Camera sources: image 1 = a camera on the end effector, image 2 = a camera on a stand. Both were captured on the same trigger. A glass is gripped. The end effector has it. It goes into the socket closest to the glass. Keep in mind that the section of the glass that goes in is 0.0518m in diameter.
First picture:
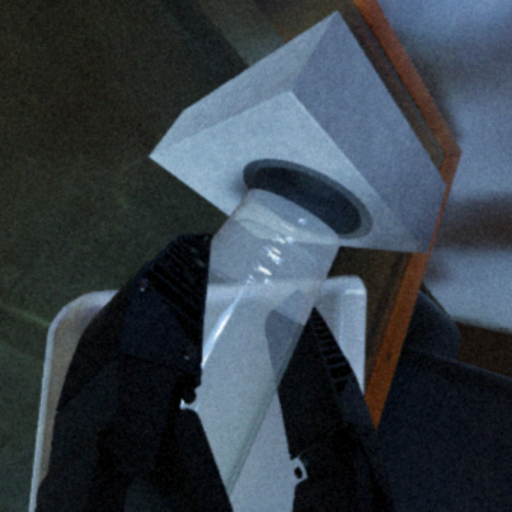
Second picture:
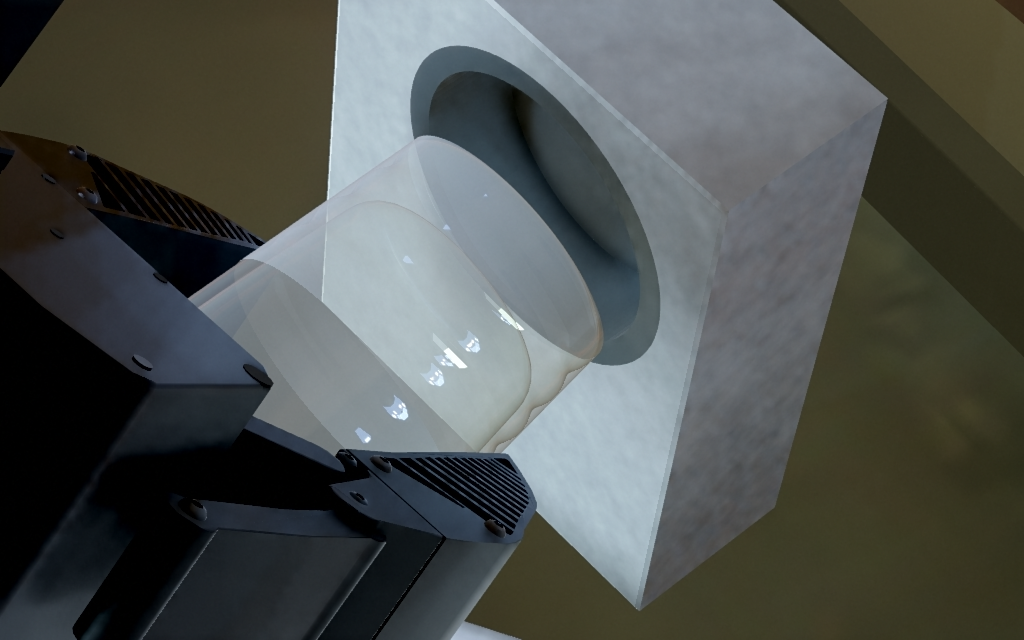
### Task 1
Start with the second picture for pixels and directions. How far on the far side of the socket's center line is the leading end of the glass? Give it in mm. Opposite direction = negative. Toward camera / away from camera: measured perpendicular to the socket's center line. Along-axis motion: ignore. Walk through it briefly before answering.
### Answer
The second picture: leading end at [508, 244], socket at [531, 208]
The first picture: leading end at [294, 216], socket at [304, 204]
Let g be the gap along the axis, d the offset away from the second picture's camera, and s the offset downward in the second picture
s ≈ 3.0 mm
In the second picture it looks 6.9 mm out along the axis: 0.89 g + 0.46 d = 6.9
In the first picture it looks -1.6 mm across the axis (right is positive): -0.9 d + 0.44 s = -1.6
Solving: g = 6.1 mm, d = 3.2 mm
Final answer: 3.2
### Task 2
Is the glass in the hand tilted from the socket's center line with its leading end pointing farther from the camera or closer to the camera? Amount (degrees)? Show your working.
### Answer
If it were straight, the glass would be seen about 63° from end-on
It's seen about 71° from end-on
Its tail end leans 71 - 63 = 8° farther from the camera, so its leading end points closer to the camera
Final answer: 8° closer
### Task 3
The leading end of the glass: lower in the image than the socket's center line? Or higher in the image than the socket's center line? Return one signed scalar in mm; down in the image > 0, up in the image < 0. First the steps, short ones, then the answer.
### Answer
Leading end at [508, 244], socket at [531, 208]
Gap along the axis ≈ 6.1 mm
Pushed straight in, it lands at [534, 227]
Its miss has a component of 17.4 px down in the image
Scale that way ≈ 5.74 px/mm
Offset = 17.4 / 5.74 = 3.0 mm
Final answer: 3.0
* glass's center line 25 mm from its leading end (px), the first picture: [267, 263]
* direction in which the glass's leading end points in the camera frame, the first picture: [0.50, -0.84, 0.22]
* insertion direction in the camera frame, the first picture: [0.42, -0.83, 0.37]
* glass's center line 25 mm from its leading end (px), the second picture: [403, 334]
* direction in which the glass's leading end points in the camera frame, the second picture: [0.72, -0.62, 0.31]
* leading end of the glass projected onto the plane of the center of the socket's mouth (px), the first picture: [300, 205]
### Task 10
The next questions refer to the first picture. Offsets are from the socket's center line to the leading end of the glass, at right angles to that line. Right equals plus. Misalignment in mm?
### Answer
-1.5 mm
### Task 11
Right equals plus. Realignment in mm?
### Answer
1.5 mm
